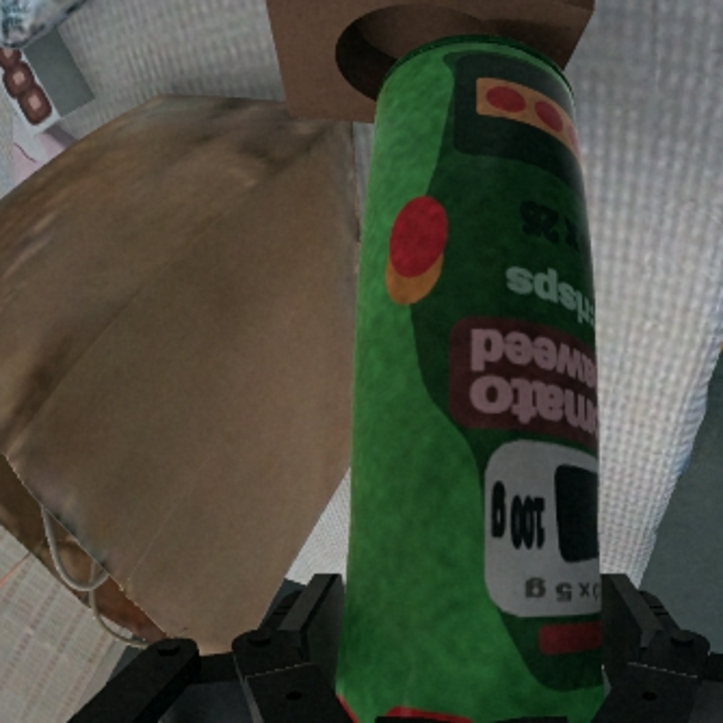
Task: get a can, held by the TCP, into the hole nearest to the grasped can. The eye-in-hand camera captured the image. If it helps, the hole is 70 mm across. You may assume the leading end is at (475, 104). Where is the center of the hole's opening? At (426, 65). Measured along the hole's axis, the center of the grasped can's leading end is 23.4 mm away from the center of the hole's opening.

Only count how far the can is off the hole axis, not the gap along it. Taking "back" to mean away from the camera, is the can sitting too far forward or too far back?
too far forward

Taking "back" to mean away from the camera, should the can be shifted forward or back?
back

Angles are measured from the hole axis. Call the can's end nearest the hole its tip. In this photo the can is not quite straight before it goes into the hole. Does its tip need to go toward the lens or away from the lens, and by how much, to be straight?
Toward the lens, 10°

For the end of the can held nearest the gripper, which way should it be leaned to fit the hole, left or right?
left

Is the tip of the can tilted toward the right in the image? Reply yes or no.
no

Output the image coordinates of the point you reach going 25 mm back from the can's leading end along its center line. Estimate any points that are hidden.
(475, 153)

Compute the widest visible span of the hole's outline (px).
186

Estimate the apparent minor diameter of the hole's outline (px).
110

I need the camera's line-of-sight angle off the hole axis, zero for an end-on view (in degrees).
49

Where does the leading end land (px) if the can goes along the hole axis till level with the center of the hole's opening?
(483, 58)
